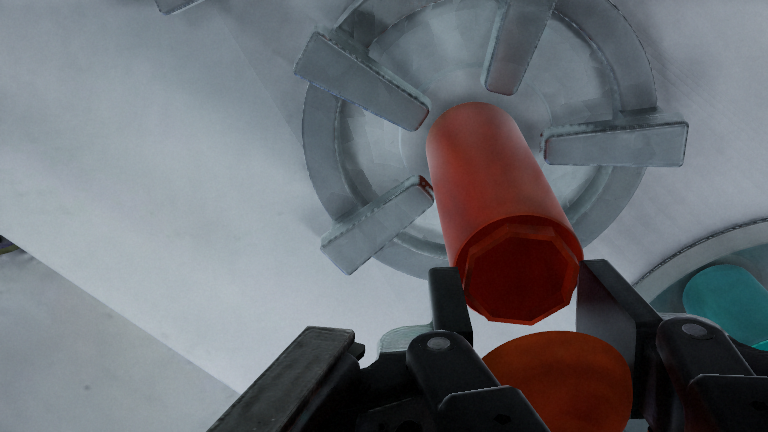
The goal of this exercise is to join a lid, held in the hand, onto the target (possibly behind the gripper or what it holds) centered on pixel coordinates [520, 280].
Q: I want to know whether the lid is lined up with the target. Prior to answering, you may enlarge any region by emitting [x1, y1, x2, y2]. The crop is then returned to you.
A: [360, 92, 700, 432]
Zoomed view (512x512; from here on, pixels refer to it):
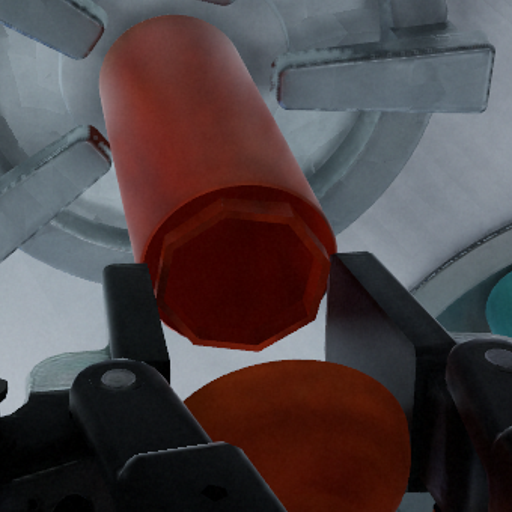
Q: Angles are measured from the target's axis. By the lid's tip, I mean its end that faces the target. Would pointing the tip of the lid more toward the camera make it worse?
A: Yes
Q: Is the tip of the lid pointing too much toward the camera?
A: Yes
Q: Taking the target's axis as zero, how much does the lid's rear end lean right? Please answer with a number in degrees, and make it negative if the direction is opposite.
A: 2
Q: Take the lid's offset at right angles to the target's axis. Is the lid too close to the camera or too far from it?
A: Too far
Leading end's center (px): (278, 451)
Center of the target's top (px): (242, 283)
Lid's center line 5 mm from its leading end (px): (286, 479)
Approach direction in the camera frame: [0.05, -0.48, 0.87]
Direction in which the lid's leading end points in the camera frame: [0.00, -0.53, 0.85]
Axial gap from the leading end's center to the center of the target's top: 34.6 mm
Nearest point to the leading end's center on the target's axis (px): (276, 427)
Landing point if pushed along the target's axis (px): (244, 305)
